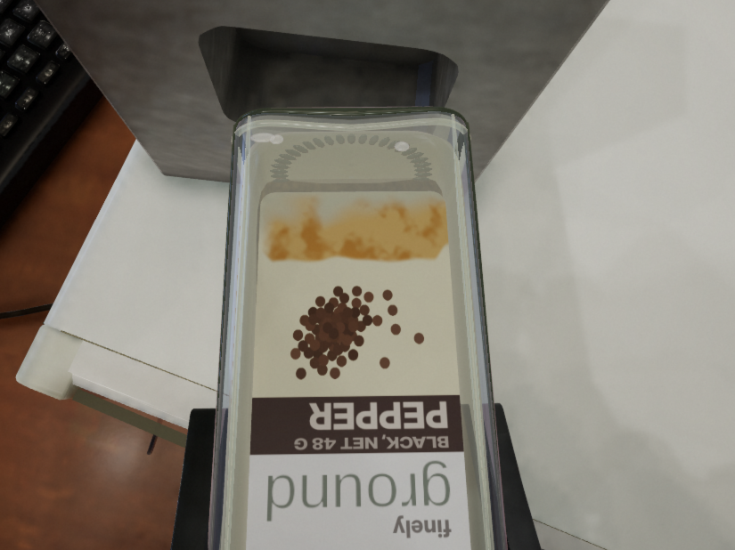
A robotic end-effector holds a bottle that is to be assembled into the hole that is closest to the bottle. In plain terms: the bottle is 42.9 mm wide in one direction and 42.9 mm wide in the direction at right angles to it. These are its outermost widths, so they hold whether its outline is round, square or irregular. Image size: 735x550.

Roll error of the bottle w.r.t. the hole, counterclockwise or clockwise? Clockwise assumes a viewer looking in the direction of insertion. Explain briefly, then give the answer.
Across its leading end, its midline runs from [245, 159] to [455, 157]
Matched to the hole, that would run from [245, 157] to [455, 160]
So it's rolled about 3° counterclockwise
Final answer: counterclockwise

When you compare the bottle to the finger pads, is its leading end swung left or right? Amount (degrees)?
1 degree right

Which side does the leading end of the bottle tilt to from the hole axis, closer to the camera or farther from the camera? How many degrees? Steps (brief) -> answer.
If it were straight, the bottle would be seen about 71° from end-on
It's seen about 61° from end-on
Its rear end leans 71 - 61 = 10° closer to the camera, so its leading end points farther from the camera
Final answer: 10 degrees farther

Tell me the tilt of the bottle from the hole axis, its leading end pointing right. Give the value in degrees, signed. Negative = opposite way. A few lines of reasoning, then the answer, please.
Leading end at [351, 158]
50 mm back along its center line: [355, 415]
If it were straight, that would be at [323, 416]
The difference has a component of 29.4 px right
At about 5.63 px/mm, that's 29.4 / 5.63 = 5.2 mm
Its rear end leans asin(5.2 / 50) = 6° that way, so its leading end points left
Final answer: -6

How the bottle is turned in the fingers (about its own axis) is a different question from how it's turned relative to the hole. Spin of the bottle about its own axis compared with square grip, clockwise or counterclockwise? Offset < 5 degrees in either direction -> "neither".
neither
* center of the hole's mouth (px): [328, 95]
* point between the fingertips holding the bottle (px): [351, 430]
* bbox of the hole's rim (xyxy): [190, 21, 467, 147]
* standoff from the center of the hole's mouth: 12.9 mm
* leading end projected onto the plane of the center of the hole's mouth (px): [357, 99]
